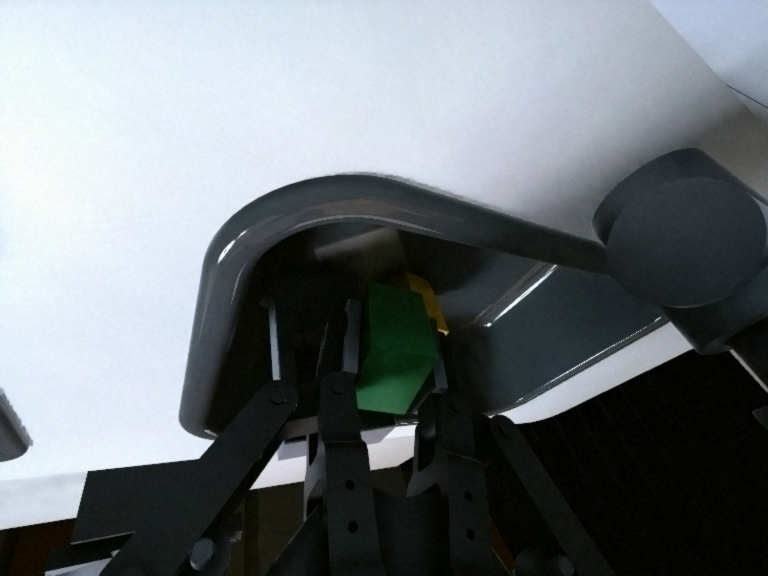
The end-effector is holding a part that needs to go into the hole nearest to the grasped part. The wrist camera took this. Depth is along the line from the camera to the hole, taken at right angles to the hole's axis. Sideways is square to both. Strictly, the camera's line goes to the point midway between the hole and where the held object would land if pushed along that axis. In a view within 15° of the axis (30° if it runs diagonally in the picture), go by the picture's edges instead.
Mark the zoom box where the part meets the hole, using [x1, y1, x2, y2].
[240, 220, 530, 510]
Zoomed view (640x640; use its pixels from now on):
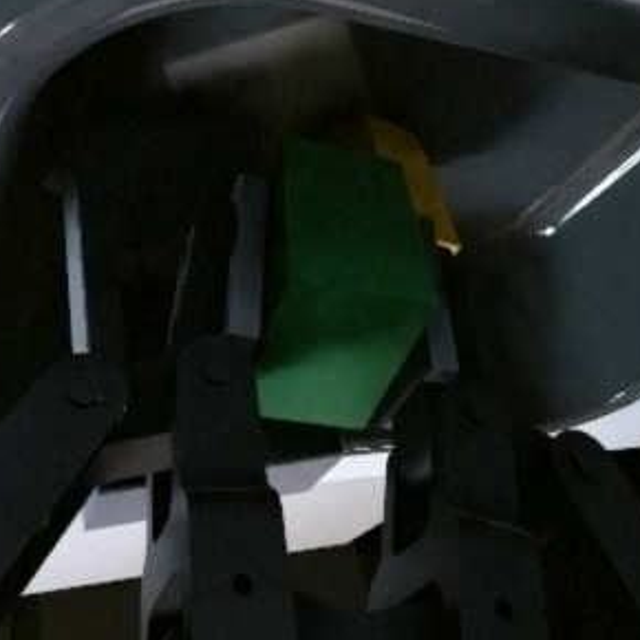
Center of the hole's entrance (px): [194, 331]
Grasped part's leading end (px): [292, 339]
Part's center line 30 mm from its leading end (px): [341, 238]
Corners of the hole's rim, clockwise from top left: [115, 250], [241, 245], [278, 418], [135, 438]
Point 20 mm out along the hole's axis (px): [215, 284]
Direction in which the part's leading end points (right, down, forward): [-0.32, 0.77, 0.56]
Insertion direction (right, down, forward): [-0.32, 0.63, 0.71]
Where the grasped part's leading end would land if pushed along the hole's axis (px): [281, 356]
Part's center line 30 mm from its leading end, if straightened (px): [342, 264]
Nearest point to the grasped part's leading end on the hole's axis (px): [202, 313]
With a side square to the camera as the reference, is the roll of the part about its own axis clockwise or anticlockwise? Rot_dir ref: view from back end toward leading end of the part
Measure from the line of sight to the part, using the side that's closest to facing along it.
Anticlockwise
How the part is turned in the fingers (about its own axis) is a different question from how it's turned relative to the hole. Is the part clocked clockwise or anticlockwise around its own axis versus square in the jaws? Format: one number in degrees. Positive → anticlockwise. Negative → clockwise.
1
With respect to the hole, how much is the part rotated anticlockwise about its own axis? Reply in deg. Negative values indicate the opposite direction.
-14
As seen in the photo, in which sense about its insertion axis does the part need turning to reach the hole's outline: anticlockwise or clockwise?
anticlockwise
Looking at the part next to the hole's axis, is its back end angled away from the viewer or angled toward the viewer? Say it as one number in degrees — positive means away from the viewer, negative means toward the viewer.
11
